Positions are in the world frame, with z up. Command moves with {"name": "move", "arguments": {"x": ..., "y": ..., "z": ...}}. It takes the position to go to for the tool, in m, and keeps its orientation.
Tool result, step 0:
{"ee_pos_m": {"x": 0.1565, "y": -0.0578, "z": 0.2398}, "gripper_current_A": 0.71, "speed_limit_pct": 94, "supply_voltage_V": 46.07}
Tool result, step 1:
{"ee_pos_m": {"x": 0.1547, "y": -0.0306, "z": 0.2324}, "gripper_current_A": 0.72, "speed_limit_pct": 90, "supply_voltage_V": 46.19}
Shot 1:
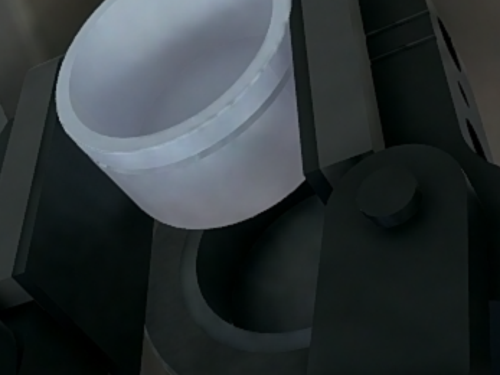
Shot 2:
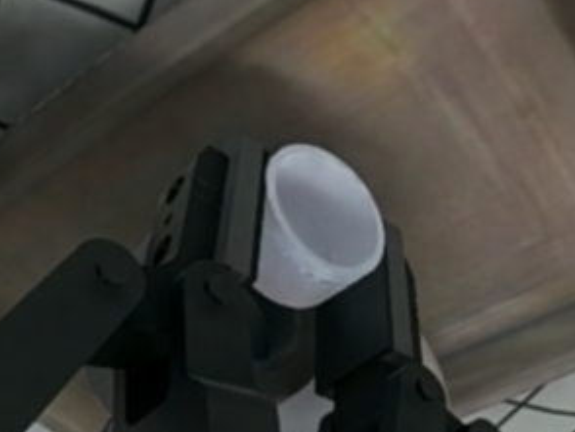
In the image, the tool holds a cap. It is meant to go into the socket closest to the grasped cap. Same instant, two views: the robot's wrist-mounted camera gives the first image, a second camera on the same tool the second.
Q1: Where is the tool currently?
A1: {"x": 0.1547, "y": -0.0306, "z": 0.2324}
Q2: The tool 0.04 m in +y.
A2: {"name": "move", "arguments": {"x": 0.1547, "y": 0.0094, "z": 0.2324}}
